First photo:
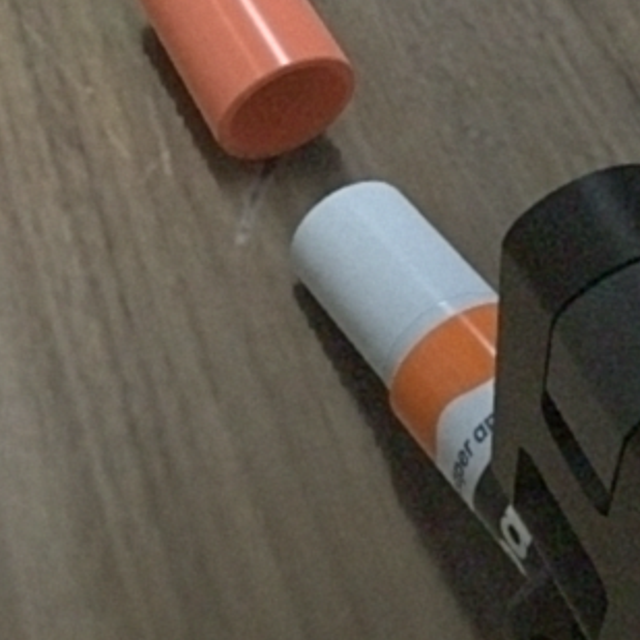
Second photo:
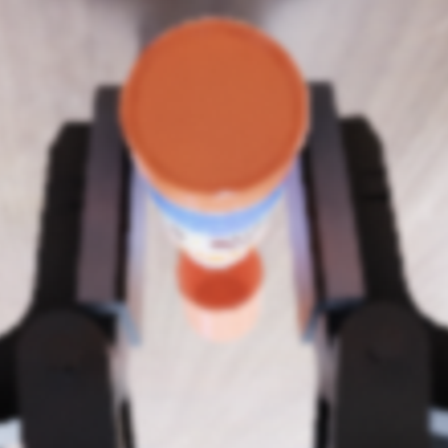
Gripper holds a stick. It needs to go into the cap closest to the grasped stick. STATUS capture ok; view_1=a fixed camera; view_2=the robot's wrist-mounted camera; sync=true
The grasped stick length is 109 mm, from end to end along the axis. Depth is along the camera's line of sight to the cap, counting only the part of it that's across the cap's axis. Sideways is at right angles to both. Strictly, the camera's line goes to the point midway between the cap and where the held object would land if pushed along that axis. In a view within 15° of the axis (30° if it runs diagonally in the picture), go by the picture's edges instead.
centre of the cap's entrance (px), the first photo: [287, 110]
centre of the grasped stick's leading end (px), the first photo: [346, 232]
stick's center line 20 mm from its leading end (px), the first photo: [417, 312]
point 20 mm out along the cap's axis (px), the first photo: [343, 201]
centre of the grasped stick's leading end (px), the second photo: [216, 228]
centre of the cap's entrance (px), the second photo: [219, 271]
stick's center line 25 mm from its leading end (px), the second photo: [216, 212]
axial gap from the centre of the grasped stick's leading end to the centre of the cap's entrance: 23 mm
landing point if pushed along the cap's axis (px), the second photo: [218, 258]
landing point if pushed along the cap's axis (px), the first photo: [281, 125]
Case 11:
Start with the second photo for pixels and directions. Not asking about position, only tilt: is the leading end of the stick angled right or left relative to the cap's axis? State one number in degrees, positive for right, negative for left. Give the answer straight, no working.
-0.4
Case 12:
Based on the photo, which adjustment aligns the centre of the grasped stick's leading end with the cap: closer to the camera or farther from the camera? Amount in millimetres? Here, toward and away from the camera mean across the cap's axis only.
4 mm closer
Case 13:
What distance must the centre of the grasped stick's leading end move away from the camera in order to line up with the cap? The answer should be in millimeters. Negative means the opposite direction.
-4
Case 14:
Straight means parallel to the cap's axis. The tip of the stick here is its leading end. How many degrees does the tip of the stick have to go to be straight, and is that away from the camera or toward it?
14.3°, toward the camera
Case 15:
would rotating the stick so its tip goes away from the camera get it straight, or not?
no
